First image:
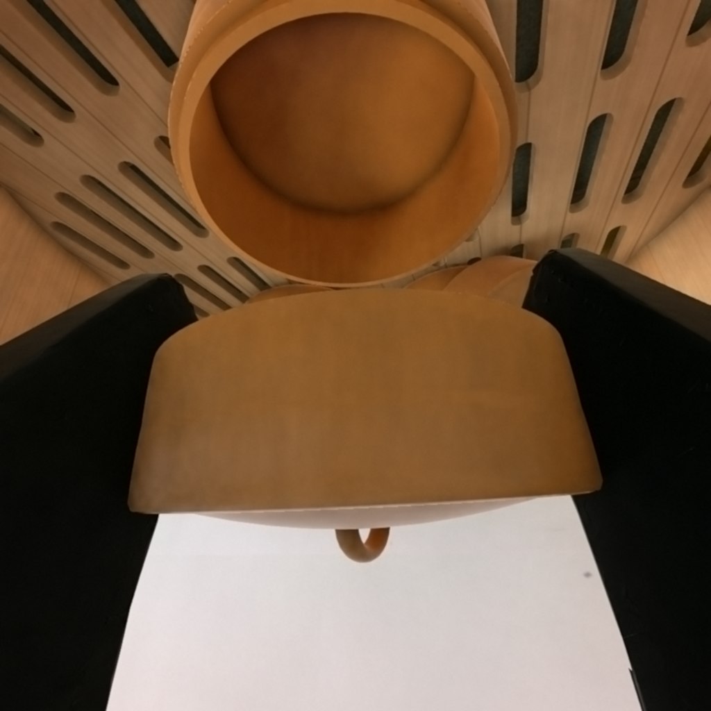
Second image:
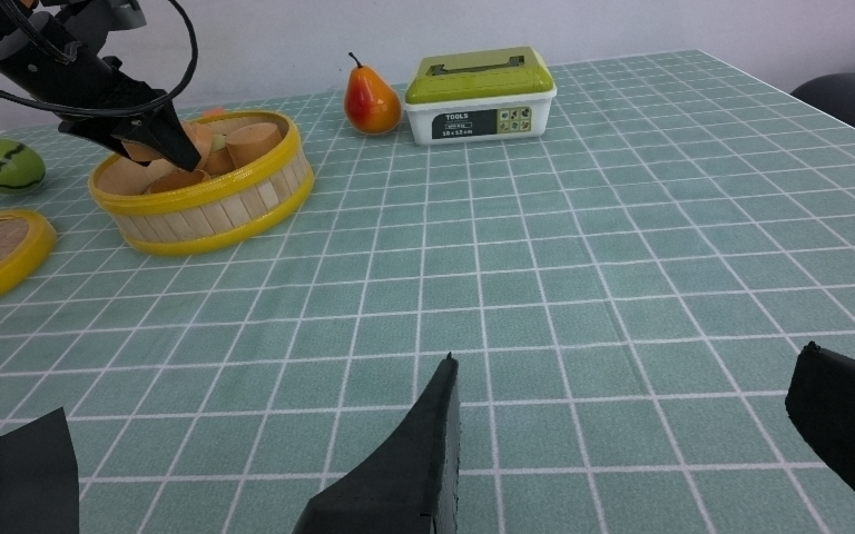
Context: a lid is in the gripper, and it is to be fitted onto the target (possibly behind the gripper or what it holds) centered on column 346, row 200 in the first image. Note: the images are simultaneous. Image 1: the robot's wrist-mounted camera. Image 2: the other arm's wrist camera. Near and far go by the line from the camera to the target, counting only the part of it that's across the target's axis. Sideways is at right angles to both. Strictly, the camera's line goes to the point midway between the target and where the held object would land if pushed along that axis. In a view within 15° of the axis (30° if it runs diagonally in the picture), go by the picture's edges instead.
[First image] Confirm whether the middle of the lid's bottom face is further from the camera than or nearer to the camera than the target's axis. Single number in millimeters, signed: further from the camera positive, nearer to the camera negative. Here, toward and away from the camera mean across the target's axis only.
7.4
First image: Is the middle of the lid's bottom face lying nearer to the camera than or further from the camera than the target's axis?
further
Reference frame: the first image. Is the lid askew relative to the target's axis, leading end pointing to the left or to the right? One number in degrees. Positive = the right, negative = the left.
0
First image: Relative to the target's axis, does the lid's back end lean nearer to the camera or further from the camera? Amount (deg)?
further, 2°
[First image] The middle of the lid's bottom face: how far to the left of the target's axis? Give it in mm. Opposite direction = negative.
-0.9
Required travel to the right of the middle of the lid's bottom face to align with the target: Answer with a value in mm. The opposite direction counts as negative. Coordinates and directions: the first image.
-0.9
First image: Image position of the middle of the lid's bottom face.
(359, 385)
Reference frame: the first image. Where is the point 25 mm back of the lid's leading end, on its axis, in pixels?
(366, 551)
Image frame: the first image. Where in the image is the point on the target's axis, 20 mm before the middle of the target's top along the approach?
(349, 288)
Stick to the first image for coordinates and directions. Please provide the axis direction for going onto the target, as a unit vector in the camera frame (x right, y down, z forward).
[-0.04, -0.92, 0.39]
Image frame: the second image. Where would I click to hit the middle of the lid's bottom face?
(164, 148)
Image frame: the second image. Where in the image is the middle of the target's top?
(177, 182)
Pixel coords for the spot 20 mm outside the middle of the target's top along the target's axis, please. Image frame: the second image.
(167, 165)
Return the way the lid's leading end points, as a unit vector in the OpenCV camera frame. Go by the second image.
[0.11, 0.77, 0.63]
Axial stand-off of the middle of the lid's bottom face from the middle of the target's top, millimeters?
34.8 mm
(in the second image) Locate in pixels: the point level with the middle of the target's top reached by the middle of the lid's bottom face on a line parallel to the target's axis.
(182, 178)
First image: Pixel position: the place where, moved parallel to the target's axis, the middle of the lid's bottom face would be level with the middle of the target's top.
(352, 228)
